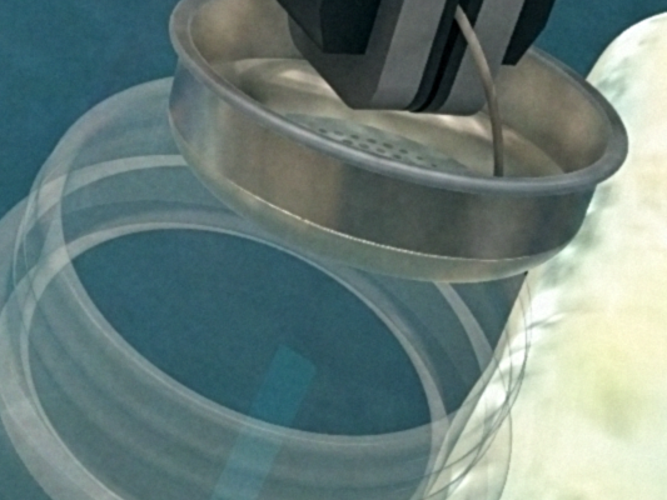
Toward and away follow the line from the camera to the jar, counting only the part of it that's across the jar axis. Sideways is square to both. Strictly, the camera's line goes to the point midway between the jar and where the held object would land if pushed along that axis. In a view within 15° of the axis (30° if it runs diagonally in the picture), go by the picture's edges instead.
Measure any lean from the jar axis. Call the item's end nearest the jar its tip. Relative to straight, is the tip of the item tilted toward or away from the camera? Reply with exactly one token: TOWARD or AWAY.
TOWARD
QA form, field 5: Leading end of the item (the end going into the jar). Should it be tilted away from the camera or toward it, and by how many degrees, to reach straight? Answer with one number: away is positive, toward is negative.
16.5°
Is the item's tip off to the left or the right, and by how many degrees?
The right, 6.7°
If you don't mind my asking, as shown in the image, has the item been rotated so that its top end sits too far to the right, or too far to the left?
Its top end sits 6.7° too far to the left.
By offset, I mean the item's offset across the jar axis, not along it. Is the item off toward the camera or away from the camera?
away from the camera
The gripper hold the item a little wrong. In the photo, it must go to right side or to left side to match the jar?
Left side
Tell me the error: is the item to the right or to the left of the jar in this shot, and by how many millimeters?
To the right, 5.1 millimeters
